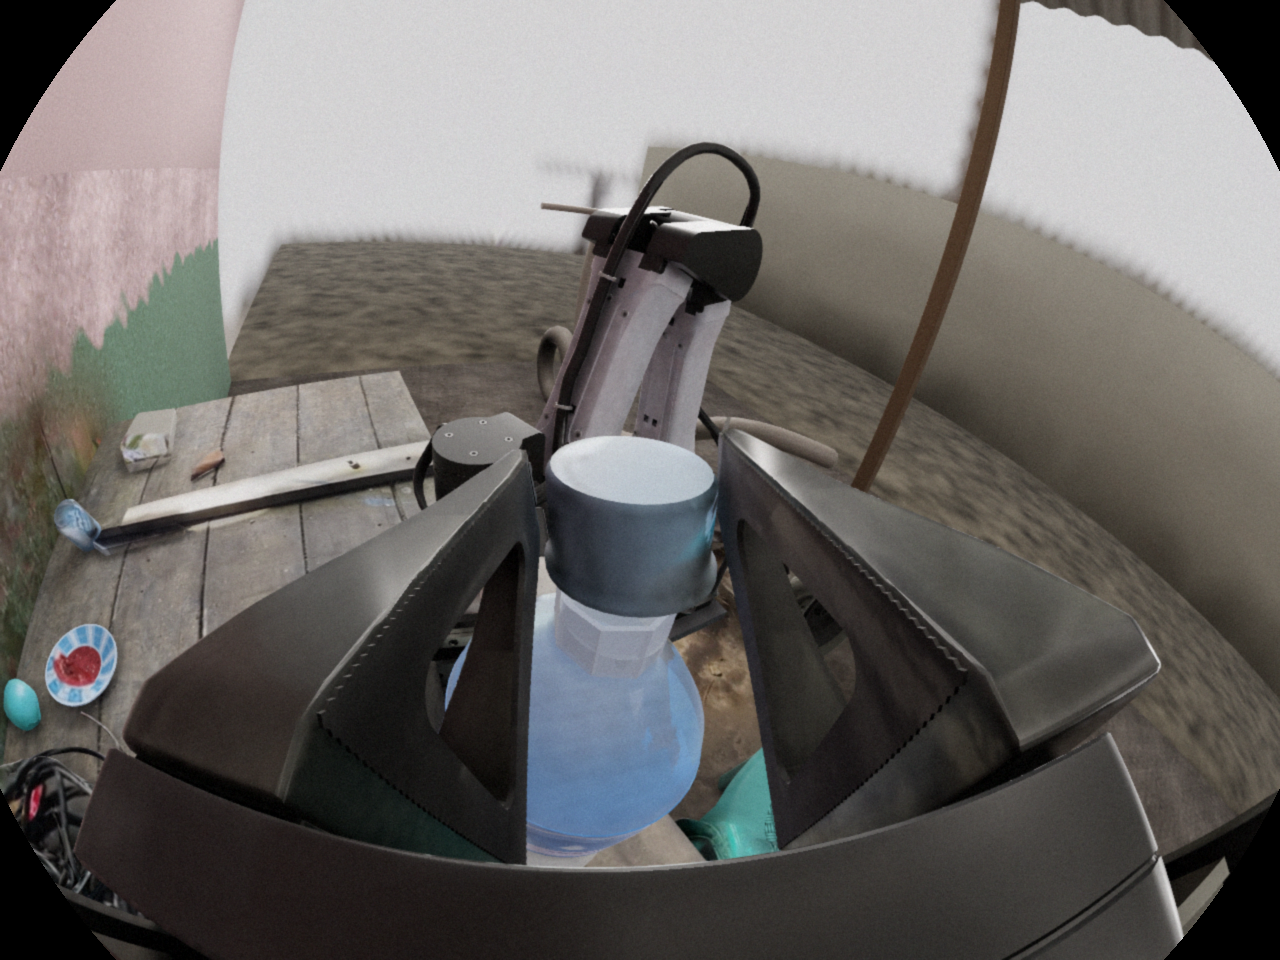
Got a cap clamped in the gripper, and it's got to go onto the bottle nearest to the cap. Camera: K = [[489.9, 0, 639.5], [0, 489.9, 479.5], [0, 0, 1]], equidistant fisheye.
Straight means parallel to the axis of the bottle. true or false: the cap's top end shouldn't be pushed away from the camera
true
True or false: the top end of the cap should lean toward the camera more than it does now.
True
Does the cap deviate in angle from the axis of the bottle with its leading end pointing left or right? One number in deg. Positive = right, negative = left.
+8
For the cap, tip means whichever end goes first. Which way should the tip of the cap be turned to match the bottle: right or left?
Left
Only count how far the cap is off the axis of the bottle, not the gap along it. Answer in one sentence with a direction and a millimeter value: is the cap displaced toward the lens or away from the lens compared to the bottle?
It is displaced 6 mm toward the lens.
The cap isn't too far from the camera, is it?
No, it isn't.
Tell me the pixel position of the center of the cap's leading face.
(630, 561)
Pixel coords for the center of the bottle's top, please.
(620, 584)
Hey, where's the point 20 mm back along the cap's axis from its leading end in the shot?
(638, 469)
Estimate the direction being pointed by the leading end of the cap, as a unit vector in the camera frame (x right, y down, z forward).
[-0.08, 0.89, 0.44]
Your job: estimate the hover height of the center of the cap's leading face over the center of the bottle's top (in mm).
13 mm
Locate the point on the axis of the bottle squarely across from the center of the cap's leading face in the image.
(631, 541)
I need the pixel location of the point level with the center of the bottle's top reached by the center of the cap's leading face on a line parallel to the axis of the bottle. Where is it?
(619, 604)
